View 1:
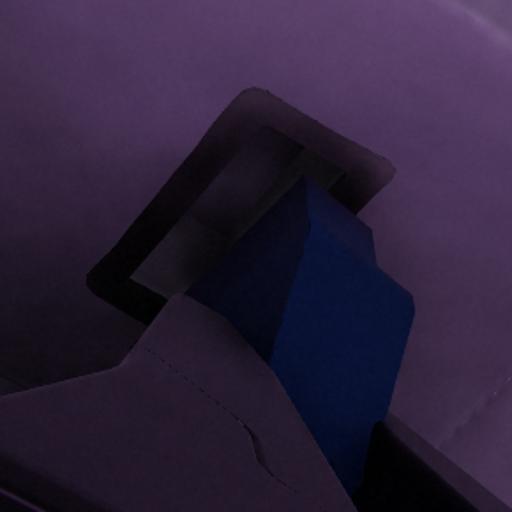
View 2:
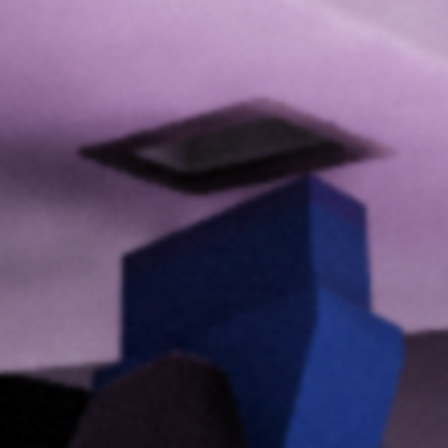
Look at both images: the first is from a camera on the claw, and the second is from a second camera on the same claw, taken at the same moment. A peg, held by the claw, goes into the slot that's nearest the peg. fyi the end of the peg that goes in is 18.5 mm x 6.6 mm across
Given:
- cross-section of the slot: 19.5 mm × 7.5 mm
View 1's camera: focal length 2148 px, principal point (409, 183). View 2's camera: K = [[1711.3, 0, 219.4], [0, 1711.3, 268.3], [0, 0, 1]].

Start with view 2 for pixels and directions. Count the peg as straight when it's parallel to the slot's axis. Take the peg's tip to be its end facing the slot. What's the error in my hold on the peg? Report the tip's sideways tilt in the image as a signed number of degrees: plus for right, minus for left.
-9°
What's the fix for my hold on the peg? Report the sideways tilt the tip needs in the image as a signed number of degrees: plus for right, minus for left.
9°
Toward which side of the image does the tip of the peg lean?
Left
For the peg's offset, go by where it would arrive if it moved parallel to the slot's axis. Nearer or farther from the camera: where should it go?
nearer
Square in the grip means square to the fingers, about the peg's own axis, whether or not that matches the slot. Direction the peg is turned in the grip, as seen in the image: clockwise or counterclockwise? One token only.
clockwise
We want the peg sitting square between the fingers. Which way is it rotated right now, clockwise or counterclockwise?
Right now it's rotated clockwise, by 8°.
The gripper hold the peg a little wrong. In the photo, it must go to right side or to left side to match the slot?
Left side
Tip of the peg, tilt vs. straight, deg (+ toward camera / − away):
-13°
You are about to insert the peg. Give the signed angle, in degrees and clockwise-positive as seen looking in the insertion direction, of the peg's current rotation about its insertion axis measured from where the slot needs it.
+8°
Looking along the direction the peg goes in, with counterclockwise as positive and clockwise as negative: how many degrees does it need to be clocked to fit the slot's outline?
8°
